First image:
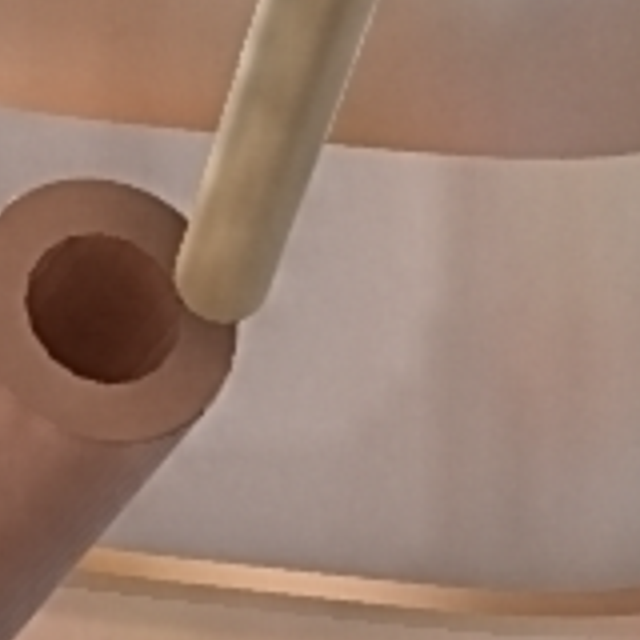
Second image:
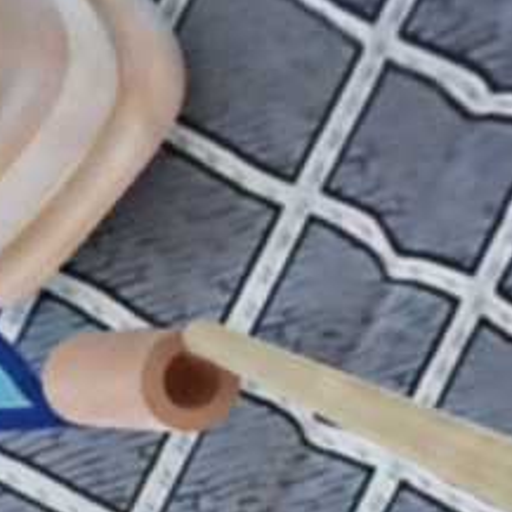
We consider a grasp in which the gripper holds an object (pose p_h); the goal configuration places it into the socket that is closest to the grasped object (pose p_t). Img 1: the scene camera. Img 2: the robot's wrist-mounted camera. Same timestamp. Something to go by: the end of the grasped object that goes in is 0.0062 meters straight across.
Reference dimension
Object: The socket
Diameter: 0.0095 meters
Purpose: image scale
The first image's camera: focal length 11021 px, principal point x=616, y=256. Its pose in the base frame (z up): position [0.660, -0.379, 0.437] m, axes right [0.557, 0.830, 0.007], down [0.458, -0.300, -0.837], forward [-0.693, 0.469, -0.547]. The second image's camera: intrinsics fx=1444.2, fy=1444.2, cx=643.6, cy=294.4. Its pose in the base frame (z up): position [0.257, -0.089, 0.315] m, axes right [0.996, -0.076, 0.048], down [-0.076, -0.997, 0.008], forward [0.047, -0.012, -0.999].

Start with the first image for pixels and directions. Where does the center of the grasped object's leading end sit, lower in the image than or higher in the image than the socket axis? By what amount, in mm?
2 mm higher

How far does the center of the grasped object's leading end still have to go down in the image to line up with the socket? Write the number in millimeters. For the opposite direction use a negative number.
2

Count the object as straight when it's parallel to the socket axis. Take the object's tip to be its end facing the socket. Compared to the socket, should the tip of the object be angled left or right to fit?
Left.

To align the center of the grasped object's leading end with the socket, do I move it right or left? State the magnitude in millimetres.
7 mm left

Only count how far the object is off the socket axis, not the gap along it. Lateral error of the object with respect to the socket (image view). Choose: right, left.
Right
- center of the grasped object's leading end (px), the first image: x=220, y=285
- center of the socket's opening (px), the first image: x=103, y=308
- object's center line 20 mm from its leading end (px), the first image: x=268, y=146
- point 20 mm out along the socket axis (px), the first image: x=210, y=176
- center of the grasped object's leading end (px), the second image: x=198, y=335
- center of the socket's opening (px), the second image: x=192, y=380
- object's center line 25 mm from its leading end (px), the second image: x=255, y=360
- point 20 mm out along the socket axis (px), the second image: x=246, y=380
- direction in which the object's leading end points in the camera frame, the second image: [-0.58, -0.13, 0.80]
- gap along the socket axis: 1 mm
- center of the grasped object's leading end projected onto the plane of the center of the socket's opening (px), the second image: x=196, y=335
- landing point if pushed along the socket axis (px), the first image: x=215, y=290

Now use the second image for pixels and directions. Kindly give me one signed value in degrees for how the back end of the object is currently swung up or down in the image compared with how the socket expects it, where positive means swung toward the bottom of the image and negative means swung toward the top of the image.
+10°

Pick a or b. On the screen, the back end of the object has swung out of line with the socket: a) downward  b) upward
a
